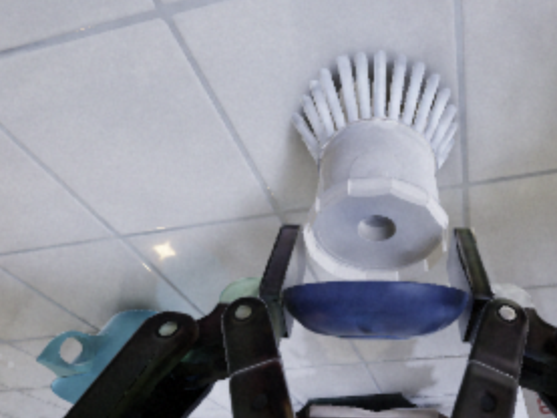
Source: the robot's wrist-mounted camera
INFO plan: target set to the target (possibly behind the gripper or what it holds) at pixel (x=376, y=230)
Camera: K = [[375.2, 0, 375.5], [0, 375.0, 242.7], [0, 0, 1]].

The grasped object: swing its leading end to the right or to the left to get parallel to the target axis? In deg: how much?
0°
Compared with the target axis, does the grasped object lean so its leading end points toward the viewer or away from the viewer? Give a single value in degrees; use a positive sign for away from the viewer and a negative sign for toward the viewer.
-26
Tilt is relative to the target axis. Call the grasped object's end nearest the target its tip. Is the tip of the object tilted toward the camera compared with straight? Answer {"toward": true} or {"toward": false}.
{"toward": true}
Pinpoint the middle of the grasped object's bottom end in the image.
[375, 293]
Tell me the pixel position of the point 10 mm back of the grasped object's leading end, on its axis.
[374, 325]
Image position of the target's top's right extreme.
[446, 231]
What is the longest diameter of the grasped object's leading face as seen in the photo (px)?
186 px
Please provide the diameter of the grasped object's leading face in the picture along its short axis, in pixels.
25 px
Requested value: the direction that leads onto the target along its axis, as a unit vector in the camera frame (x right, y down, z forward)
[0.01, -0.75, 0.66]
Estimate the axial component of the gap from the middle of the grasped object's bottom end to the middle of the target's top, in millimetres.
28.0 mm
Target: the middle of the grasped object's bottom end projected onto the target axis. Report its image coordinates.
[375, 293]
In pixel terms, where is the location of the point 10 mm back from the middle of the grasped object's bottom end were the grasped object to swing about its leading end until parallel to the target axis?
[374, 321]
